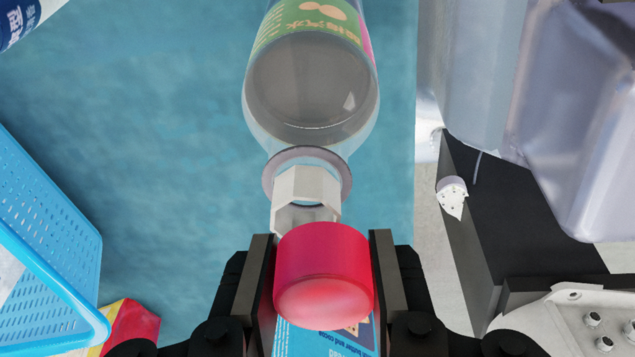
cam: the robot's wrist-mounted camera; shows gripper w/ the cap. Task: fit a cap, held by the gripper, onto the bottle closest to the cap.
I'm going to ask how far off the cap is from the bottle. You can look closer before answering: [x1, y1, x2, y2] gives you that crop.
[220, 140, 410, 330]
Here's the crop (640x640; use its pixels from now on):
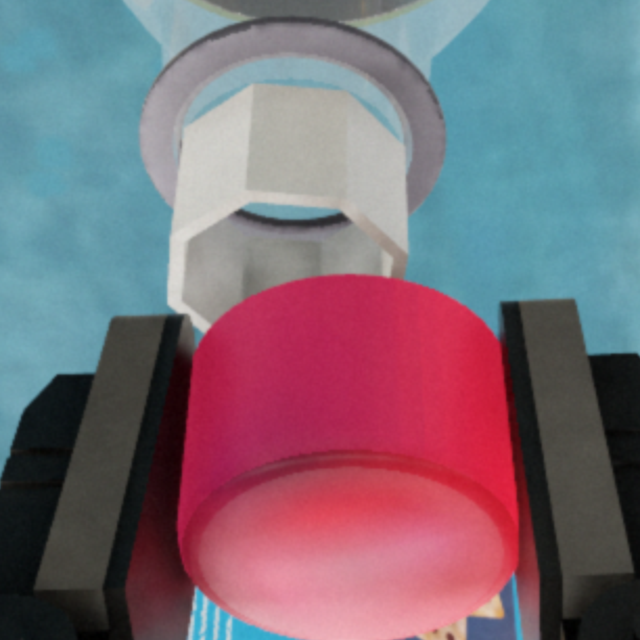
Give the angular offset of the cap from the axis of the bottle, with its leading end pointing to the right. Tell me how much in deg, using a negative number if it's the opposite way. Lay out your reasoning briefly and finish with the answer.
Leading end at [349, 383]
10 mm back along its center line: [349, 471]
If it were straight, that would be at [348, 469]
The difference has a component of 1.4 px to the right
At about 11.21 px/mm, that's 1.4 / 11.21 = 0.1 mm
Its tail end leans asin(0.1 / 10) = 1° that way, so its leading end points to the left
Final answer: -1
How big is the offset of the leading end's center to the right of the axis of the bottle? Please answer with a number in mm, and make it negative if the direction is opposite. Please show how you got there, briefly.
Leading end at [349, 383], bottle at [286, 280]
Gap along the axis ≈ 9.8 mm
Pushed straight on, it lands at [349, 307]
Its miss has a component of 63.8 px to the right
Scale that way ≈ 10.21 px/mm
Offset = 63.8 / 10.21 = 6.2 mm
Final answer: 6.2
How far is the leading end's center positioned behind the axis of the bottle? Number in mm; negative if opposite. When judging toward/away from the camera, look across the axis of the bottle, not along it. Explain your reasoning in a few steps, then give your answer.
Leading end at [349, 383], bottle at [286, 280]
Gap along the axis ≈ 9.8 mm
Pushed straight on, it lands at [349, 307]
Its miss has a component of 25.5 px away from the viewer
Scale that way ≈ 7.09 px/mm
Offset = 25.5 / 7.09 = 3.6 mm
Final answer: 3.6
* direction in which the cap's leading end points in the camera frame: [0.00, -0.66, 0.75]
